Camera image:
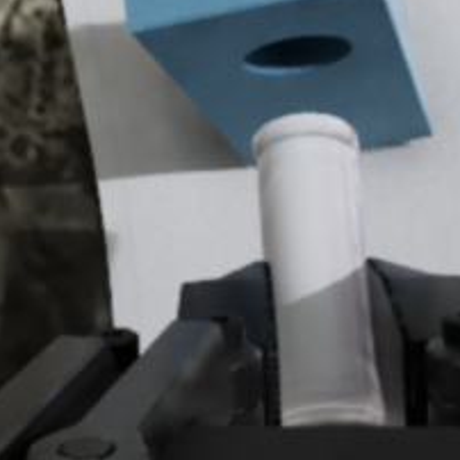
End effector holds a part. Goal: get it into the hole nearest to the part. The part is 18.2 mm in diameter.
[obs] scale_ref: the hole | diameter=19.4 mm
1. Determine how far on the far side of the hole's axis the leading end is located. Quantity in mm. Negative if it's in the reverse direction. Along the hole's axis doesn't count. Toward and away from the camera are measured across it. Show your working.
Leading end at (304, 137), hole at (297, 55)
Gap along the axis ≈ 13.0 mm
Pushed straight in, it lands at (292, 67)
Its miss has a component of 10.9 px further from the camera
Scale that way ≈ 1.77 px/mm
Offset = 10.9 / 1.77 = 6.2 mm
So: +6.2
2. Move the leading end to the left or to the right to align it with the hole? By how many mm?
Right, 1.2 mm
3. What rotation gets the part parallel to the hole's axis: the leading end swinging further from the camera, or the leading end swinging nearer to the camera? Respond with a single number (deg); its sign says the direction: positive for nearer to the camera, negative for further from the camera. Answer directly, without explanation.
+13
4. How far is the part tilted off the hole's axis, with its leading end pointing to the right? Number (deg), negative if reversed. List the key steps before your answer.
Leading end at (304, 137)
30 mm back along its center line: (319, 302)
If it were straight, that would be at (334, 312)
The difference has a component of 12.8 px to the left
At about 6.13 px/mm, that's 12.8 / 6.13 = 2.1 mm
Its back end leans asin(2.1 / 30) = 4° that way, so its leading end points to the right
So: +4
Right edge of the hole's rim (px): (352, 46)
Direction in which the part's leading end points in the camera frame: [-0.01, -0.79, 0.61]
